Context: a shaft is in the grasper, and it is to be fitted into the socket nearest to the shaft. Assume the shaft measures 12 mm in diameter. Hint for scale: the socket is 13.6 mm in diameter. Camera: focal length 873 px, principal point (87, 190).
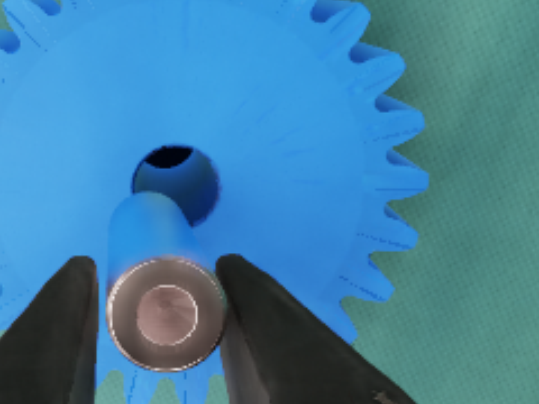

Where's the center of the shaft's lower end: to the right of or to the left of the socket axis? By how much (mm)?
left, 4.8 mm

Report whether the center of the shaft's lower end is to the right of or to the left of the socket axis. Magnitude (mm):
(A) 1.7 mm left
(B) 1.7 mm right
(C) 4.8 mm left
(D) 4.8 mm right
C

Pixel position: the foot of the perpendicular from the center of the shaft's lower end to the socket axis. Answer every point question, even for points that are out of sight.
(179, 202)

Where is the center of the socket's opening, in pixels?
(176, 187)

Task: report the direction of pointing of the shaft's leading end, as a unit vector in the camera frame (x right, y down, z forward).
[0.03, -0.12, 0.99]

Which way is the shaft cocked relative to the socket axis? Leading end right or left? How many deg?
left, 1°

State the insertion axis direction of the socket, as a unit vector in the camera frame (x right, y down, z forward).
[0.04, -0.24, 0.97]

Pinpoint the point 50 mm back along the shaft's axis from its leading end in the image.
(167, 315)

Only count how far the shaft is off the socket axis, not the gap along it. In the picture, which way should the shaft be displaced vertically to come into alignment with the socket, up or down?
Up

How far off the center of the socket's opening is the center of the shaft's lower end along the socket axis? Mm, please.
Can't tell exactly when looking along the axis: about 0 to 13 mm. A look from the side would help.

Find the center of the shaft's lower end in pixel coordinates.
(147, 229)

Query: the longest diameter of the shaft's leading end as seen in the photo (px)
78 px

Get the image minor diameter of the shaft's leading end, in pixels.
76 px

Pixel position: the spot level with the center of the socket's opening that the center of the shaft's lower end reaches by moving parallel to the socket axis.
(146, 213)

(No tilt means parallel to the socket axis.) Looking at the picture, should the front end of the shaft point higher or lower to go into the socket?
higher
